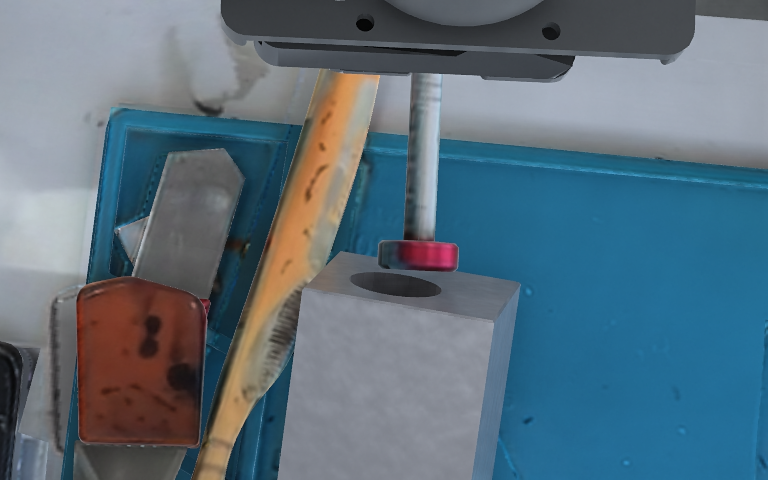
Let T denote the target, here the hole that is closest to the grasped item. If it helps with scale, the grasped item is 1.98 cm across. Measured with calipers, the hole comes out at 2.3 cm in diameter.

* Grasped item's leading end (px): (417, 270)
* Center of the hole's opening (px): (395, 284)
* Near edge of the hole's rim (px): (393, 295)
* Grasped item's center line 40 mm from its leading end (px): (425, 108)
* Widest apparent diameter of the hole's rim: 94 px
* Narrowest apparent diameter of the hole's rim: 22 px
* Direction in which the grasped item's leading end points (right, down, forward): [-0.05, 1.00, 0.00]
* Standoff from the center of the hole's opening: 0.39 cm
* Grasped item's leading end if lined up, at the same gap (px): (397, 269)
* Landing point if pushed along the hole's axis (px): (415, 285)
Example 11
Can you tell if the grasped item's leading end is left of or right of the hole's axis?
Right
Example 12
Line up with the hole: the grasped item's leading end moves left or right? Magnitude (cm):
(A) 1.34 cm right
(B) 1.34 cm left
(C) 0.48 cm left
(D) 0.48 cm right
C
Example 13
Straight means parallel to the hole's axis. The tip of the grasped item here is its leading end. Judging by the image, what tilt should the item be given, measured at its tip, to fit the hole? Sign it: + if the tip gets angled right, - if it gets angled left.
-5.1°
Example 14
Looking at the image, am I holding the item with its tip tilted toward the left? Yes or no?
No
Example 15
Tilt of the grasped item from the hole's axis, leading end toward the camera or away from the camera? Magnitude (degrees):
Toward, 12.9 degrees
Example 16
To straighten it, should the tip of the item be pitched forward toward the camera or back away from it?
The tip should be pitched back away from the camera.
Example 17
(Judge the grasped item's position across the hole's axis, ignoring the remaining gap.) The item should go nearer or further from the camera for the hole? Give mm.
Nearer, 2.0 mm.
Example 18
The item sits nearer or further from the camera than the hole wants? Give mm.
Further, 2.0 mm.
